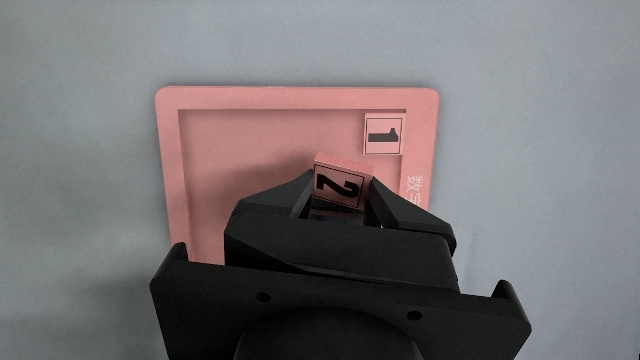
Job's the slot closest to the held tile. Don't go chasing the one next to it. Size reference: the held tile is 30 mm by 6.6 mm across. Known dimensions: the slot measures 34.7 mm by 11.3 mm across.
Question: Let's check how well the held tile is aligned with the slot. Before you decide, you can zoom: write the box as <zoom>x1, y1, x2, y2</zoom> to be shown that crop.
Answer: <zoom>270, 130, 400, 260</zoom>
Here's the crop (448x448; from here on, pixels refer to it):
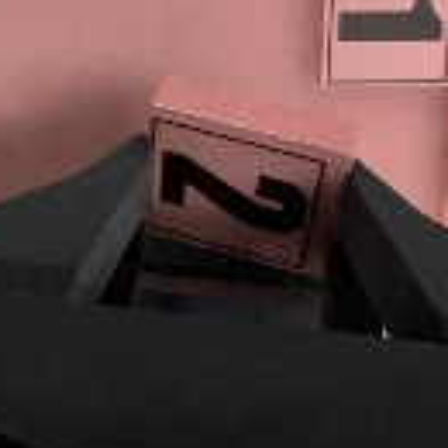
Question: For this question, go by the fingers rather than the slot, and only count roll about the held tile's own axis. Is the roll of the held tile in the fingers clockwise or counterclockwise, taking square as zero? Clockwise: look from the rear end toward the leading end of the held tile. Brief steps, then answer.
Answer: Across its leading end, its midline runs from [147, 215] to [326, 264]
Square in the fingers, that would run from [144, 229] to [328, 250]
So it's rolled about 11° clockwise
=> clockwise
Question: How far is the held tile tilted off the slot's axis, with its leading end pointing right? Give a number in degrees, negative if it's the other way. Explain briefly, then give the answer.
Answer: Leading end at [236, 240]
30 mm back along its center line: [256, 112]
If it were straight, that would be at [258, 114]
The difference has a component of 2.3 px left
At about 6.98 px/mm, that's 2.3 / 6.98 = 0.3 mm
Its rear end leans asin(0.3 / 30) = 1° that way, so its leading end points right
=> 1
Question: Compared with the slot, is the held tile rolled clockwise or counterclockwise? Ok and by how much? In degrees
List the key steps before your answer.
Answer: Across its leading end, its midline runs from [147, 215] to [326, 264]
Matched to the slot, that would run from [144, 229] to [328, 250]
So it's rolled about 11° clockwise
=> 11° clockwise
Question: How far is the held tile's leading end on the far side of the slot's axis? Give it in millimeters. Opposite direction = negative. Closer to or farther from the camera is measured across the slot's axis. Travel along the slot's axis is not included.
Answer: -2.1
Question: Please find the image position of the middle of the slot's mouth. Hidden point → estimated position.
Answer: [231, 254]
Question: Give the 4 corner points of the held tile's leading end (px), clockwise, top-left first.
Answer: [153, 201], [330, 249], [322, 280], [141, 230]
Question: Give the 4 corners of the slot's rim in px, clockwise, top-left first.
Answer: [131, 215], [334, 239], [334, 294], [123, 269]
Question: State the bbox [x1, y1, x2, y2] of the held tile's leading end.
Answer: [141, 201, 330, 280]
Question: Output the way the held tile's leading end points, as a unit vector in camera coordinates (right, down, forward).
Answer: [-0.06, 0.65, 0.76]
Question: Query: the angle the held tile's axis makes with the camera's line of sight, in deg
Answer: 38
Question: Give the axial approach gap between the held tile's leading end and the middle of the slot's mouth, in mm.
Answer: 6.8
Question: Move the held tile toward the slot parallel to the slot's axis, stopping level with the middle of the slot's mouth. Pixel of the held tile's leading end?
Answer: [231, 265]
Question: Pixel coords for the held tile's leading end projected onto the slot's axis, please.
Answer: [235, 229]
